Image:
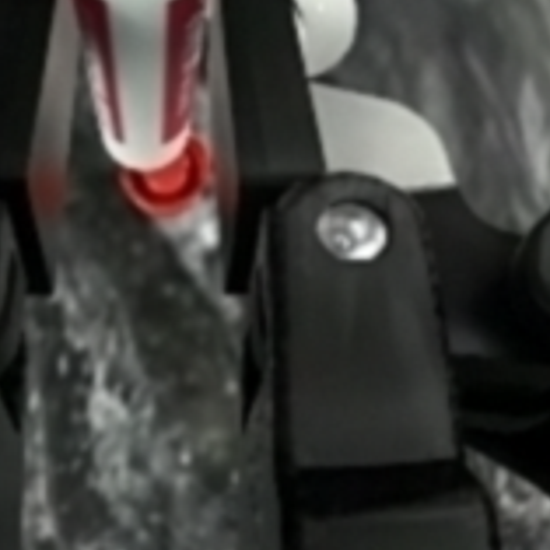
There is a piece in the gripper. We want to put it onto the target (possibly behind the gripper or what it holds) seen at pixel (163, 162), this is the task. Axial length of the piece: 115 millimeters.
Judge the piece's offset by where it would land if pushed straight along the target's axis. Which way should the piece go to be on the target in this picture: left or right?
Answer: right
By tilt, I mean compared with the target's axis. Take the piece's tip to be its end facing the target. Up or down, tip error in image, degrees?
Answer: Down 3°
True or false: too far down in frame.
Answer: False
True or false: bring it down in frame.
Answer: True
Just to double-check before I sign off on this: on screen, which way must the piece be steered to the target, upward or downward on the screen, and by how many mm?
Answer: Downward, 6.3 mm
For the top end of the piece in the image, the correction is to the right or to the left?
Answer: left
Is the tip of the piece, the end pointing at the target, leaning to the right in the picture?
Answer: No
